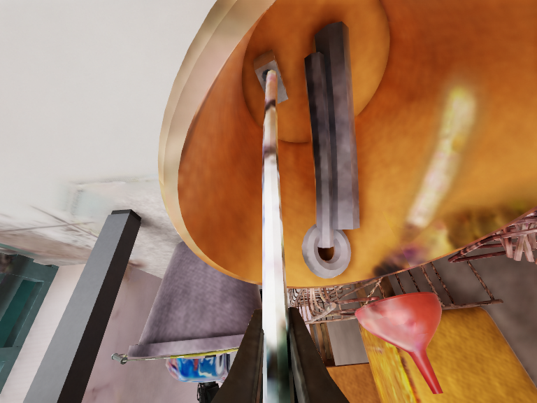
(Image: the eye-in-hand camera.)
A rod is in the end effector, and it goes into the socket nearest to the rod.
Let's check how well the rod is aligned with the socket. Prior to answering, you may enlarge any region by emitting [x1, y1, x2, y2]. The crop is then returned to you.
[210, 30, 310, 130]
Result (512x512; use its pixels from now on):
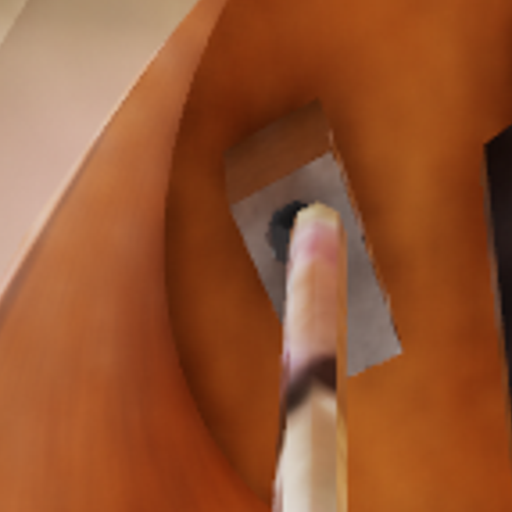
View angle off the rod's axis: 24.1 deg
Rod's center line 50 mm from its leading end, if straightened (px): [347, 377]
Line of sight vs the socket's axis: 22.5 deg
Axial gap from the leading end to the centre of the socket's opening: 1.3 mm
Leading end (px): [318, 233]

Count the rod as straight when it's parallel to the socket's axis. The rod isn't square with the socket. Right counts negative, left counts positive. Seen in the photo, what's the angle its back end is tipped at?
4.9°

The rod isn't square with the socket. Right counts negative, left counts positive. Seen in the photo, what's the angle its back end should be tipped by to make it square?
-4.9°
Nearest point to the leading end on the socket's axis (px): [297, 238]
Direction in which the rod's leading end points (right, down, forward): [0.00, -0.85, 0.53]
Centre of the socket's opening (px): [297, 235]
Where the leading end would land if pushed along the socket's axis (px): [317, 230]
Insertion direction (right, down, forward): [-0.08, -0.82, 0.56]
